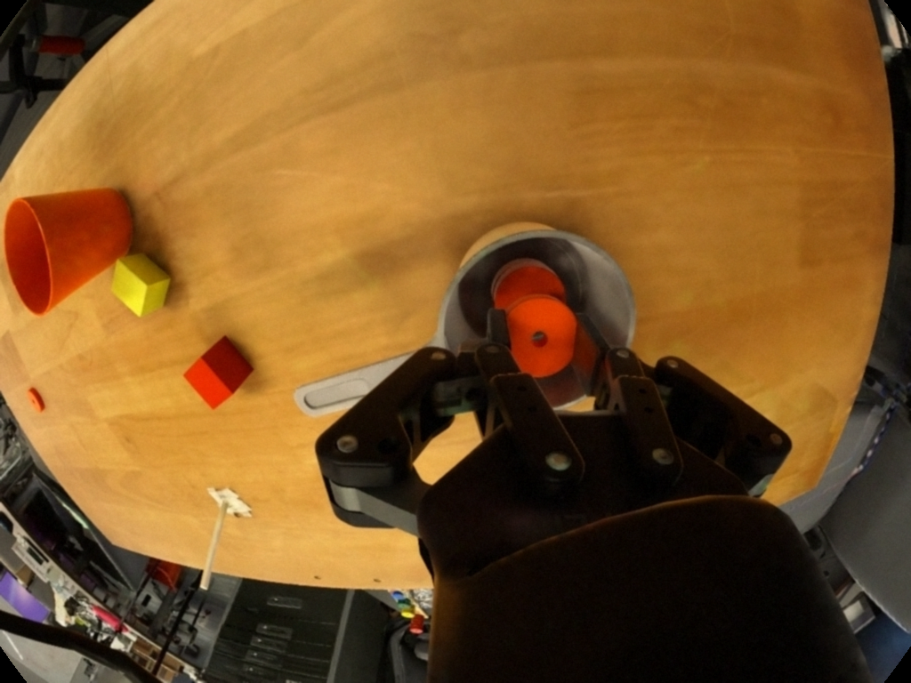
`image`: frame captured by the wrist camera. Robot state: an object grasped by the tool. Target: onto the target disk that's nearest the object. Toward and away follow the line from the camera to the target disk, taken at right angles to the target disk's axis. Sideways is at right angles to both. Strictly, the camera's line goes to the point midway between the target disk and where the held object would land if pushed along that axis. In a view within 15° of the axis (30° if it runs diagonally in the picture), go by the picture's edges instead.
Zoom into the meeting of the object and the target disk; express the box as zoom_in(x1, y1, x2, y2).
zoom_in(440, 230, 590, 380)
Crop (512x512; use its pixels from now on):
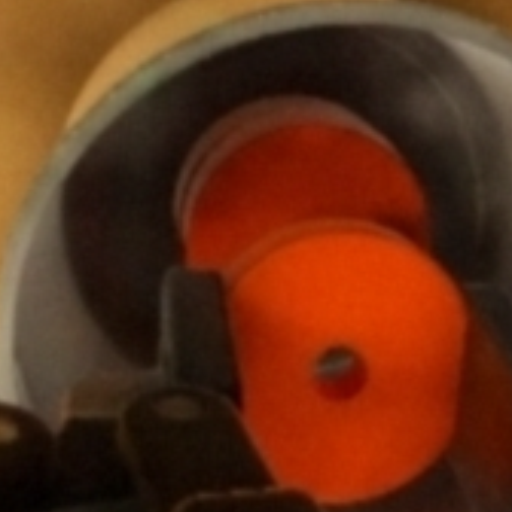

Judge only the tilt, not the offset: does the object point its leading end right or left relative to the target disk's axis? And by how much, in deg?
4.9 degrees left

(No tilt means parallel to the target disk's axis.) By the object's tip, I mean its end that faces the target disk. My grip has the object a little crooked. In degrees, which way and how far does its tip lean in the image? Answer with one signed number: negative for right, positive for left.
4.9°

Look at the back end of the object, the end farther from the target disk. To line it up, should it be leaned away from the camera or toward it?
Away

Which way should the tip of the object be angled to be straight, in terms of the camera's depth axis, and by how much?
Toward the camera, 9.7°

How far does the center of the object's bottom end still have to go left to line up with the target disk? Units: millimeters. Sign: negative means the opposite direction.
-3.0

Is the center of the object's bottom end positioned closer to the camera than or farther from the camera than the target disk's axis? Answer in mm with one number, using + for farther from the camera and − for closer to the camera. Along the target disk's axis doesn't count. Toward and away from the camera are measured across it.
6.9
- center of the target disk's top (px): [310, 245]
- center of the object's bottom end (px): [329, 351]
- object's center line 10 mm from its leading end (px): [342, 371]
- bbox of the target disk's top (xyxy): [188, 125, 430, 355]
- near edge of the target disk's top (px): [266, 133]
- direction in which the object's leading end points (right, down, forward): [0.02, -0.28, 0.96]
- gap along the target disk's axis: 20.6 mm
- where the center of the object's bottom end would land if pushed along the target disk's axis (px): [307, 291]
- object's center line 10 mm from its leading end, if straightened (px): [341, 384]
